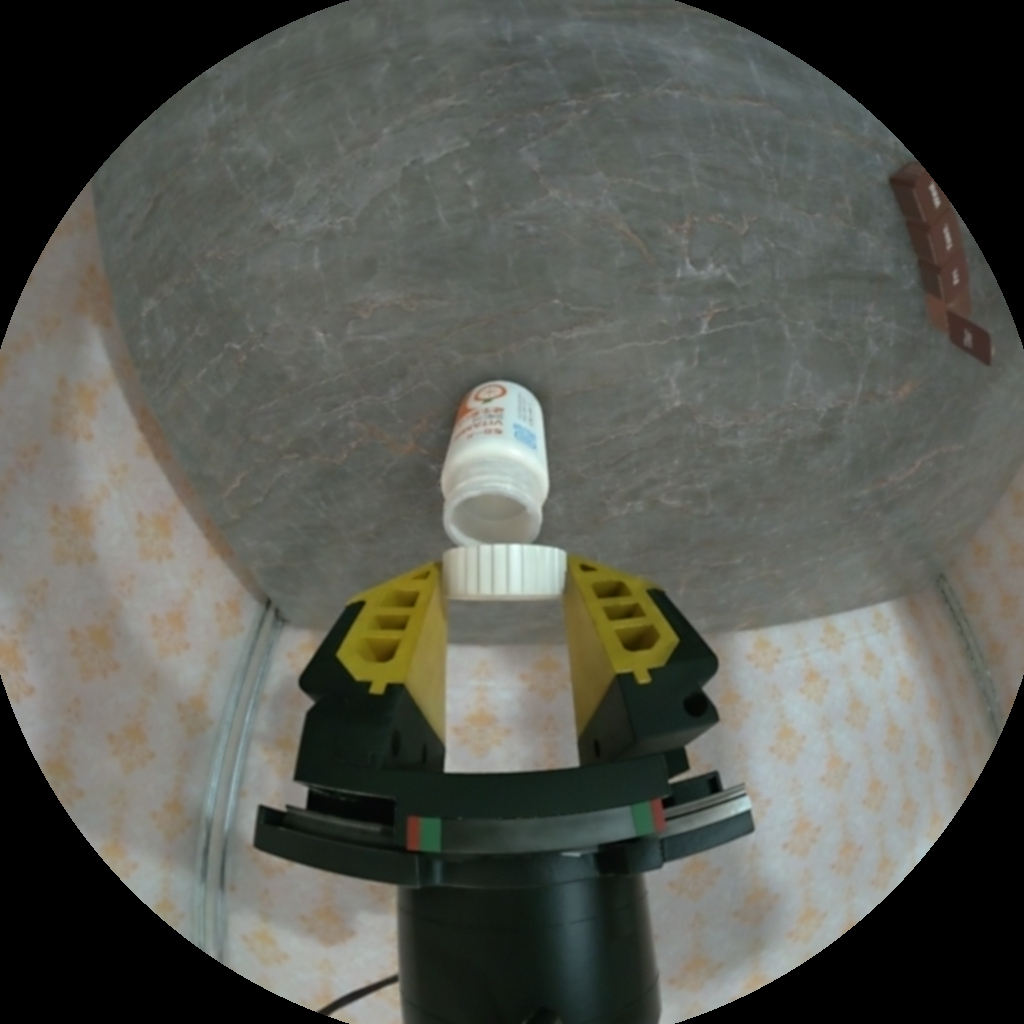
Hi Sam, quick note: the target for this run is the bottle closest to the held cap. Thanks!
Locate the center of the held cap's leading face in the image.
[504, 555]

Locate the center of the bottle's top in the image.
[491, 526]

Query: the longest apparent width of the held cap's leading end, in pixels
122

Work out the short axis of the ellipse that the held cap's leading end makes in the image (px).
19

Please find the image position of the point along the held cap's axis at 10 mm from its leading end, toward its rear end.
[504, 584]

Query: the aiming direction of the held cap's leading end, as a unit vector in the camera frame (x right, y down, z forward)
[-0.01, -0.96, 0.27]

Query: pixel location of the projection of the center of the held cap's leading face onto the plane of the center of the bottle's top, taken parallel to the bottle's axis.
[505, 527]

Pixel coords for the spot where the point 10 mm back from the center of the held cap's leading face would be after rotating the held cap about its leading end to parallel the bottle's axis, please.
[504, 579]

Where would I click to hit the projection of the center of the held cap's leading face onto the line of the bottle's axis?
[489, 553]

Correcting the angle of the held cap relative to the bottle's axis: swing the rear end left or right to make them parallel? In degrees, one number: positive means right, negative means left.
-2

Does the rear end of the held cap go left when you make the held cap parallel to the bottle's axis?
Yes

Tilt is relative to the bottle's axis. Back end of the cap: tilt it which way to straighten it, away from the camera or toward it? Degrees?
Toward the camera, 30°
